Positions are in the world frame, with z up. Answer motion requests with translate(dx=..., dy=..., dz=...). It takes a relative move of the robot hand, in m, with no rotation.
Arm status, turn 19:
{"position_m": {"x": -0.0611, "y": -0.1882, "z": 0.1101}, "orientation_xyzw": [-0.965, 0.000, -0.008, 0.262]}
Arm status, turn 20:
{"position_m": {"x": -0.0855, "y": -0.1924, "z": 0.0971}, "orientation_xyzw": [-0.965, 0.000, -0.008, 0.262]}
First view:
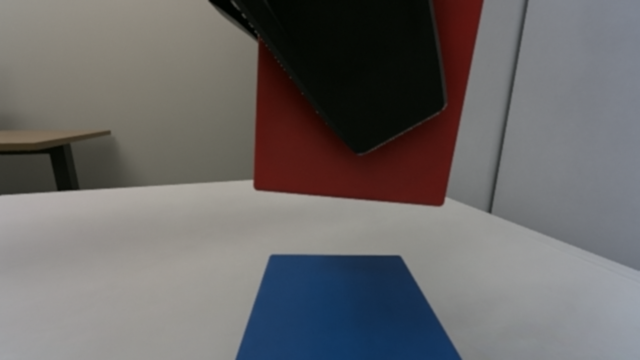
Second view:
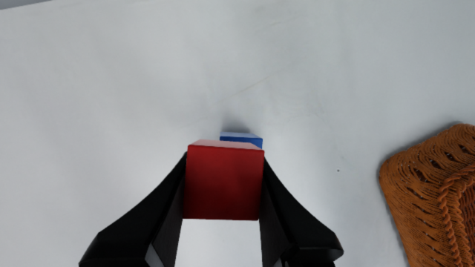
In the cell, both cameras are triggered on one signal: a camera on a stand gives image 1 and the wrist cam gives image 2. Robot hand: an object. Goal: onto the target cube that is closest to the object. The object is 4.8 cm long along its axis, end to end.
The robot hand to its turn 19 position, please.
translate(dx=0.0244, dy=0.0042, dz=0.0130)

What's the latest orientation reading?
[-0.965, 0.000, -0.008, 0.262]

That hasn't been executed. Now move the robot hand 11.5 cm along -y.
translate(dx=0.0000, dy=-0.1150, dz=0.0000)
